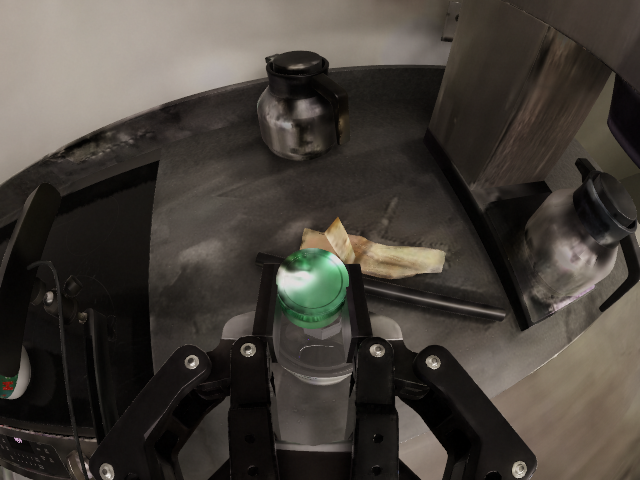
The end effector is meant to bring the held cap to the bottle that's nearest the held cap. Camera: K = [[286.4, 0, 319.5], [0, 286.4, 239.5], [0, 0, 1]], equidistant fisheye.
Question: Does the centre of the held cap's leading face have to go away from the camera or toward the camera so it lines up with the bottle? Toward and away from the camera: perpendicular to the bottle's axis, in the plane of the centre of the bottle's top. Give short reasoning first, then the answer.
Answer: Lower end at (311, 297), bottle at (321, 307)
Gap along the axis ≈ 6.6 mm
Pushed straight on, it lands at (312, 301)
Its miss has a component of 6.0 px away from the camera
Scale that way ≈ 1.97 px/mm
Offset = 6.0 / 1.97 = 3.0 mm
=> Toward
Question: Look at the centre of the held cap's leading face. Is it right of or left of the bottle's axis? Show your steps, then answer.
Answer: Lower end at (311, 297), bottle at (321, 307)
Gap along the axis ≈ 6.6 mm
Pushed straight on, it lands at (312, 301)
Its miss has a component of 9.3 px left
Scale that way ≈ 2.09 px/mm
Offset = 9.3 / 2.09 = 4.4 mm
=> Left
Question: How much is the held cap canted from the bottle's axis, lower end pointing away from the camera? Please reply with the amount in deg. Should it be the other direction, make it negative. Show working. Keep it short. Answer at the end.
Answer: Lower end at (311, 297)
10 mm back along its center line: (311, 288)
If it were straight, that would be at (311, 289)
The difference has a component of 0.1 px away from the camera
At about 2.16 px/mm, that's 0.1 / 2.16 = 0.0 mm
Its top leans asin(0.0 / 10) = 0° that way
=> 0
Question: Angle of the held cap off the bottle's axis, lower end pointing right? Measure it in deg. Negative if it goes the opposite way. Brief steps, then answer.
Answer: Lower end at (311, 297)
10 mm back along its center line: (311, 288)
If it were straight, that would be at (311, 289)
The difference has a component of 0.6 px right
At about 2.34 px/mm, that's 0.6 / 2.34 = 0.3 mm
Its top leans asin(0.3 / 10) = 2° that way, so its lower end points left
=> -2
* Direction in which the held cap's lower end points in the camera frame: [-0.03, 0.53, 0.85]
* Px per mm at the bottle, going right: 2.1
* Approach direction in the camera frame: [0.00, 0.52, 0.85]
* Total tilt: 2°
